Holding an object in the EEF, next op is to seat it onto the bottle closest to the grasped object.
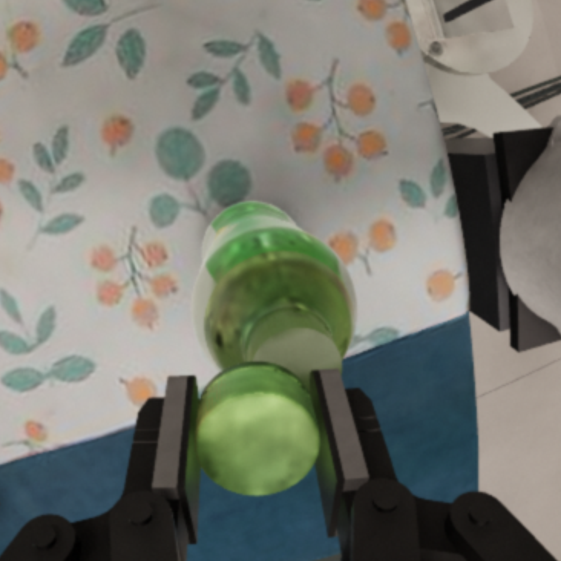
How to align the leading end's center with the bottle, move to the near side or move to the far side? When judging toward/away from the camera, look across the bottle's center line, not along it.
near side
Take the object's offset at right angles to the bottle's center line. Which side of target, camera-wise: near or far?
Far.
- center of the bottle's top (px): (297, 371)
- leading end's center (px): (255, 413)
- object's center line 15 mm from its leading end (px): (257, 444)
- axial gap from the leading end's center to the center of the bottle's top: 0.008 m
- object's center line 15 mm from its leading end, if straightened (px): (259, 444)
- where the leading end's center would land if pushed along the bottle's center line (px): (253, 400)
